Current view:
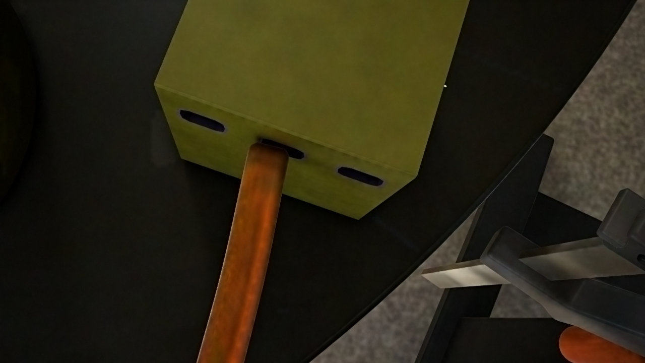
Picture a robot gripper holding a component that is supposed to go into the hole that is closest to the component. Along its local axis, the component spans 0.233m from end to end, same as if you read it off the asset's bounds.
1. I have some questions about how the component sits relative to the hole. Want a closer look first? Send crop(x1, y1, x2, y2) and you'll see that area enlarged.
crop(120, 80, 350, 310)
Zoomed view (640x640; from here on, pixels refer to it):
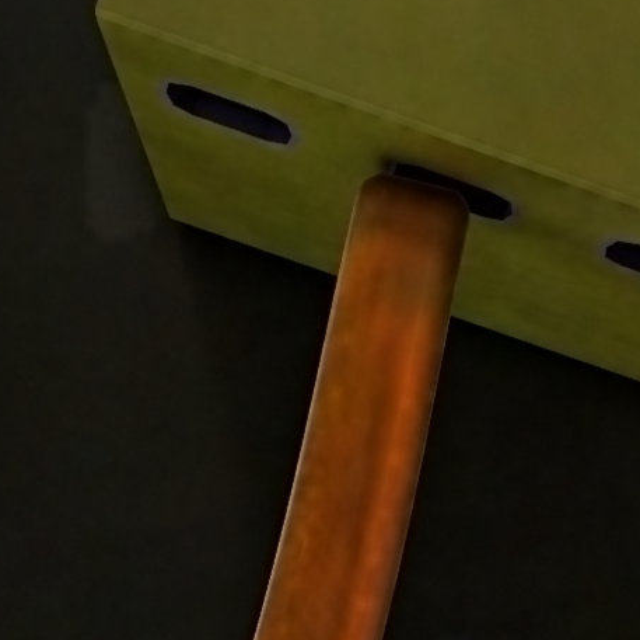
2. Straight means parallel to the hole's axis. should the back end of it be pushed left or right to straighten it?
left
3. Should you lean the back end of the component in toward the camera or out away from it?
away
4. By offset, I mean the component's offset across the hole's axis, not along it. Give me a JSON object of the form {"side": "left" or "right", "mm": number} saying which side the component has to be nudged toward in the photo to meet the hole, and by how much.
{"side": "right", "mm": 2.7}
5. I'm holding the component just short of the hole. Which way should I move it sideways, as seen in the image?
Right.
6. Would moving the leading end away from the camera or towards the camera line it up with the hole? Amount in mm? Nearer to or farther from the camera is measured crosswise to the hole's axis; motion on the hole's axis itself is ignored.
1.6 mm away
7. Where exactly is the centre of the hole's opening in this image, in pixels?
[450, 191]
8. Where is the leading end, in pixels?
[417, 186]
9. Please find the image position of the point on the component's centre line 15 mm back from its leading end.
[377, 360]
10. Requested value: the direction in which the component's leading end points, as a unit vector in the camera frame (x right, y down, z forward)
[0.19, -0.95, 0.26]
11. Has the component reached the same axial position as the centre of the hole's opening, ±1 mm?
Yes
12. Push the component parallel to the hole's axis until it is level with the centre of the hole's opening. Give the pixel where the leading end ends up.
[421, 176]
